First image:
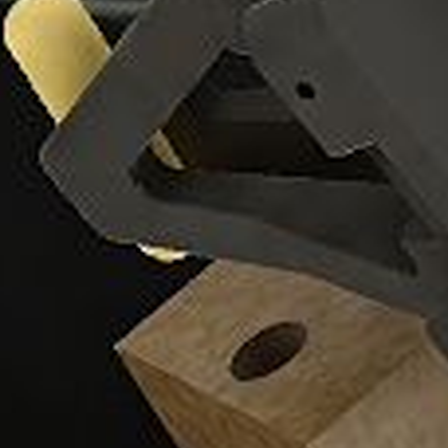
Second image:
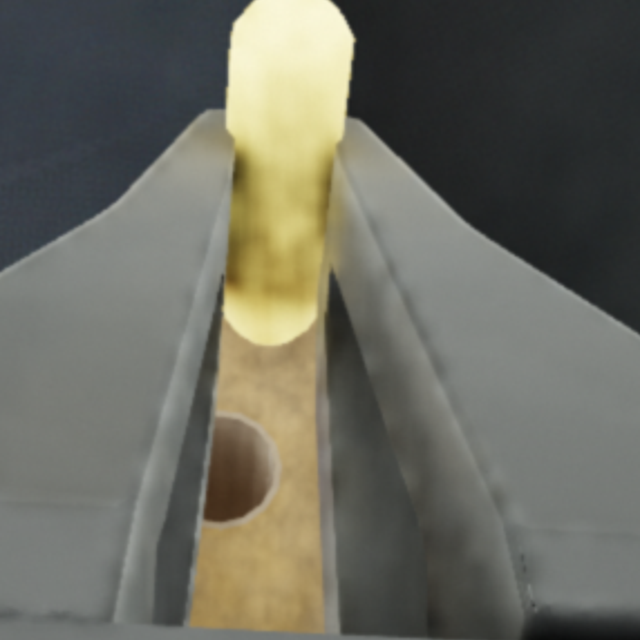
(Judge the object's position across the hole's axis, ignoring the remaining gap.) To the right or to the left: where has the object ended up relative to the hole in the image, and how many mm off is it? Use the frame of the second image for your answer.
To the right, 4 mm
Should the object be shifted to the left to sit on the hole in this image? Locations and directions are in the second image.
Yes
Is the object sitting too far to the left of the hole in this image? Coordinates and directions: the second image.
No
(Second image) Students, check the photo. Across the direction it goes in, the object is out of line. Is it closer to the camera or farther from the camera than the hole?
Farther
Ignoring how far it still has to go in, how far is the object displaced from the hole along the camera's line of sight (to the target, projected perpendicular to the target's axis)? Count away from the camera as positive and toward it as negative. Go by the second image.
+7 mm
